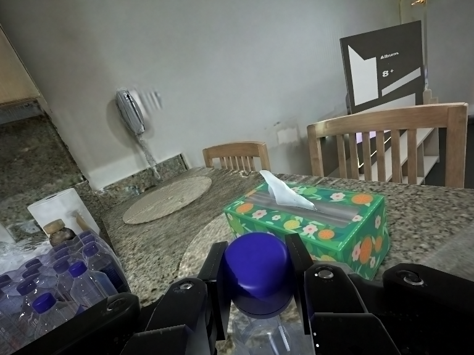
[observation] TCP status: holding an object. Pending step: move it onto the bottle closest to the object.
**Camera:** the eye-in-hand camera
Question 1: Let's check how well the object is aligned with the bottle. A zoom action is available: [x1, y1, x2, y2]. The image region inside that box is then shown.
[210, 205, 360, 355]
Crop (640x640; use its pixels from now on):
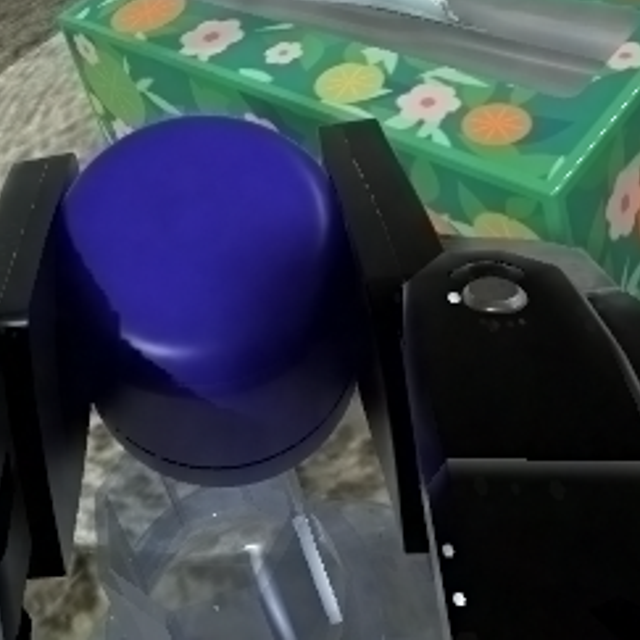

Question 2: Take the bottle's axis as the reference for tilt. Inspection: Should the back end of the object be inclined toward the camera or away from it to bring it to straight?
The back end should be inclined 16° away from the camera.

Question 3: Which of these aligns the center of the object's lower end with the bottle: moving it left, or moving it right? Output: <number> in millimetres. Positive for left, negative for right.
9.0

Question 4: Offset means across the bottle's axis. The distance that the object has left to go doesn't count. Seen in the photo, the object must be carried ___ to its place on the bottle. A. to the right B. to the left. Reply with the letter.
B

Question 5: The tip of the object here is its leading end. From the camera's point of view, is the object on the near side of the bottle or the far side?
The far side.

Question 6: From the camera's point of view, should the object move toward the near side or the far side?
Toward the near side.
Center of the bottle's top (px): (194, 505)
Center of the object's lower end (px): (218, 336)
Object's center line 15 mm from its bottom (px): (200, 253)
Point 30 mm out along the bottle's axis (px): (105, 293)
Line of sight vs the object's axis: 29 degrees
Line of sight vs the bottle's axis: 38 degrees
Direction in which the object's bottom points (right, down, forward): [0.18, 0.81, 0.56]
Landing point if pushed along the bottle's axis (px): (258, 442)
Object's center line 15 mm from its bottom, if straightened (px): (177, 226)
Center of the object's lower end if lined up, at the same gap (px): (149, 397)
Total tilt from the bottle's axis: 16 degrees
